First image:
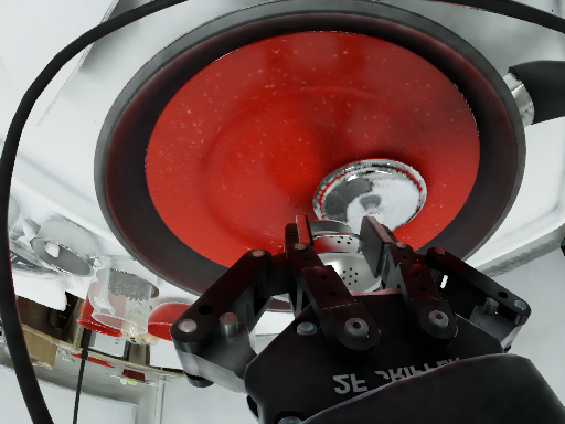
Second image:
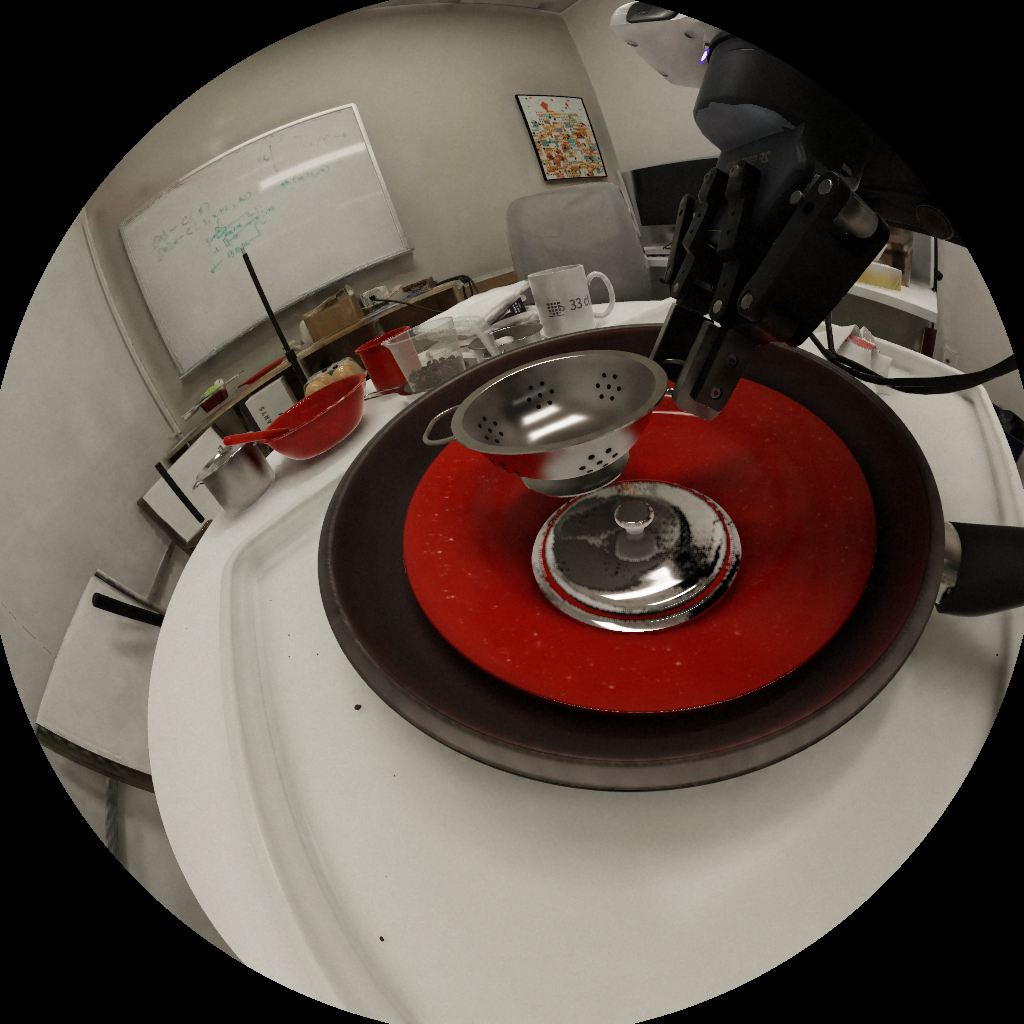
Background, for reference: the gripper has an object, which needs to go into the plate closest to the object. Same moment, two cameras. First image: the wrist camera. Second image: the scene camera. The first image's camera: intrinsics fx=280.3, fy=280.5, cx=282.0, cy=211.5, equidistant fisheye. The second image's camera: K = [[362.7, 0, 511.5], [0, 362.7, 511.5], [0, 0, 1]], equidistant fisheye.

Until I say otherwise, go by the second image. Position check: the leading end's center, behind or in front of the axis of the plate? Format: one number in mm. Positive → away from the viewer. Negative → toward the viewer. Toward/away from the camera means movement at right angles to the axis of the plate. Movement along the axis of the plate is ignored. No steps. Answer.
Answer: -6
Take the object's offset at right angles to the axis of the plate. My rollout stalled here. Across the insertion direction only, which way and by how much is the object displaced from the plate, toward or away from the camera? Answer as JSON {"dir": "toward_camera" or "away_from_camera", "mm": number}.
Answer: {"dir": "toward_camera", "mm": 6}
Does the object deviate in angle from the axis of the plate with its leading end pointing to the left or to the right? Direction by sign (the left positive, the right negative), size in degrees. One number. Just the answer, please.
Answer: -2
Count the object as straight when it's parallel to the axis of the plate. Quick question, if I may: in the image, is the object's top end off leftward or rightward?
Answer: It is off 2° leftward.
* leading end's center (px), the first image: [319, 238]
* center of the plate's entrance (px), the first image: [318, 207]
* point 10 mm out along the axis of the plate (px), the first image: [319, 217]
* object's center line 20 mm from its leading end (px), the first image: [321, 260]
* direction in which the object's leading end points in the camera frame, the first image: [0.00, -0.80, 0.59]
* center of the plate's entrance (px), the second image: [636, 456]
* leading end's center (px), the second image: [574, 460]
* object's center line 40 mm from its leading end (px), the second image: [555, 389]
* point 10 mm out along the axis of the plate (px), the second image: [635, 440]
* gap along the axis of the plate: 7 mm
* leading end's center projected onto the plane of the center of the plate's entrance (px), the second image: [576, 471]
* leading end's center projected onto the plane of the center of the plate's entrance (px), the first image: [319, 232]
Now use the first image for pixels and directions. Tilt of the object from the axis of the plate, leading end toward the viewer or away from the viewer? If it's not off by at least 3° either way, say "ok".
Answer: ok
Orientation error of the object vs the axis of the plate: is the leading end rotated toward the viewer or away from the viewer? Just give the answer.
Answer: toward
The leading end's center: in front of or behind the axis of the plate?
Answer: behind
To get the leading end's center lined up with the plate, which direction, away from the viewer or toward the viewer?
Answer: toward
